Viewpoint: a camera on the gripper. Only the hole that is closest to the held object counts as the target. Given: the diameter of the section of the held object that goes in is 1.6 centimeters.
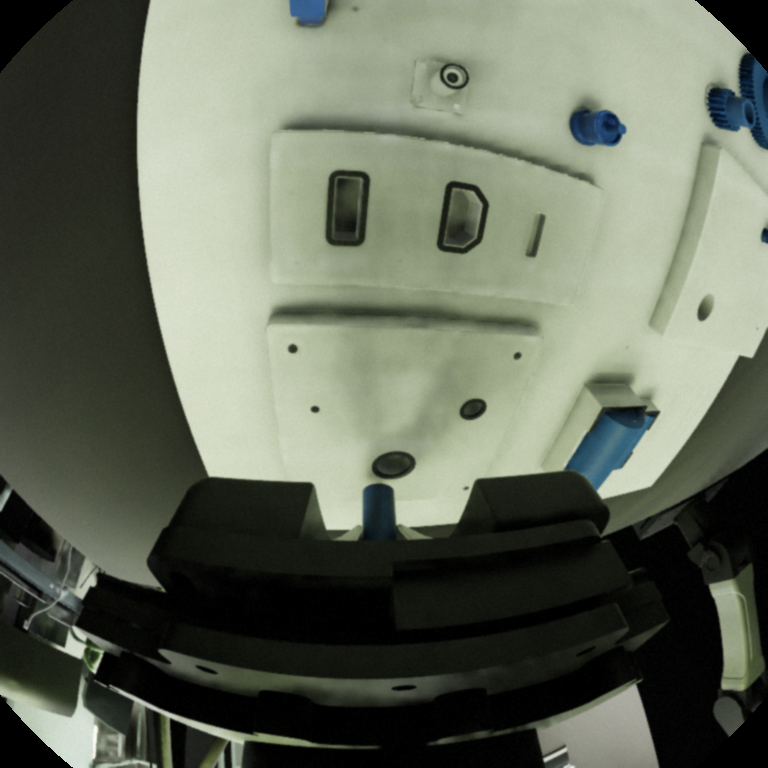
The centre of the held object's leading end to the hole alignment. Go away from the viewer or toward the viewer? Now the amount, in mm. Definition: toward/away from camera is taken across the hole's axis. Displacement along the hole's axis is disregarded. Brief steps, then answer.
Leading end at (378, 491), hole at (393, 466)
Gap along the axis ≈ 8.7 mm
Pushed straight in, it lands at (376, 478)
Its miss has a component of 9.8 px away from the viewer
Scale that way ≈ 1.19 px/mm
Offset = 9.8 / 1.19 = 8.2 mm
Answer: 8.2 mm toward

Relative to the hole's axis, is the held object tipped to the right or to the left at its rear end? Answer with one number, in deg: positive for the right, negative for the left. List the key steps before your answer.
Leading end at (378, 491)
20 mm back along its center line: (379, 526)
If it were straight, that would be at (382, 526)
The difference has a component of 3.2 px to the left
At about 2.15 px/mm, that's 3.2 / 2.15 = 1.5 mm
Its rear end leans asin(1.5 / 20) = 4° that way, so its leading end points to the right
Answer: -4
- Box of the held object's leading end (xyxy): [362, 482, 394, 500]
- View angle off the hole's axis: 51°
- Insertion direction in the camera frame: [-0.11, -0.60, 0.79]
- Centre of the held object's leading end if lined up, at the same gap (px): (396, 479)
